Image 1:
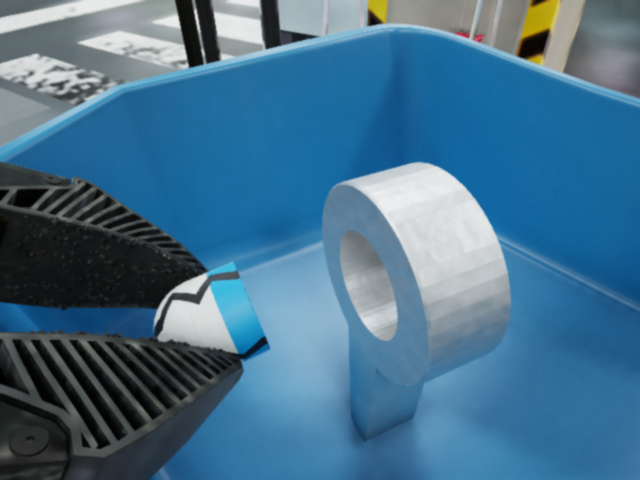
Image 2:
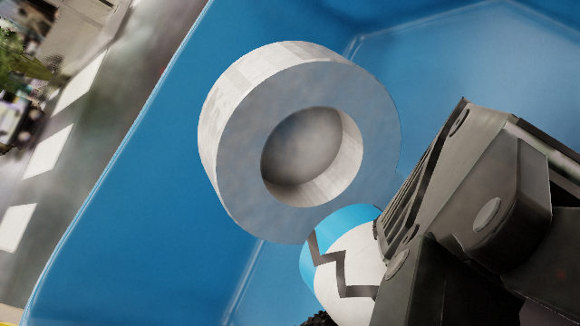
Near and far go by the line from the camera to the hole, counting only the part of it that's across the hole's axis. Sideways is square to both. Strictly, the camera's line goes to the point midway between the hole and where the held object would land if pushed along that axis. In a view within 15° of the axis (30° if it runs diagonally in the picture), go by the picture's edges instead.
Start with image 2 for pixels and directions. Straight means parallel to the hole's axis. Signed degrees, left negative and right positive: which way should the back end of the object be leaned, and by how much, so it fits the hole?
-1.9°
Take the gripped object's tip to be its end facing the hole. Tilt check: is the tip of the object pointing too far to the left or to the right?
left
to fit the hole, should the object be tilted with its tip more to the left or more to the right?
right
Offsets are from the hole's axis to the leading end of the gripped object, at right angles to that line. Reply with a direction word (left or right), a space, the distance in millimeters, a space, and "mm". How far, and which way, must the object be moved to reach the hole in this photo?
right 9.2 mm
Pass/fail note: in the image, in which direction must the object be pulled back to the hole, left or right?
Right
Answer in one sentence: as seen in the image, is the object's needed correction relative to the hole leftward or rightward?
Its needed correction is rightward.
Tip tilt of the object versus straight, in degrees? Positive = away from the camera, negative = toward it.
-8.7°
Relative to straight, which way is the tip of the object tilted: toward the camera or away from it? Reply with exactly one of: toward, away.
toward
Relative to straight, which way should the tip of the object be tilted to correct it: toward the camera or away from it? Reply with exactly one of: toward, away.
away
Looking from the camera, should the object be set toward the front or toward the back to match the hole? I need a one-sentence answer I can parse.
It should be set toward the front.
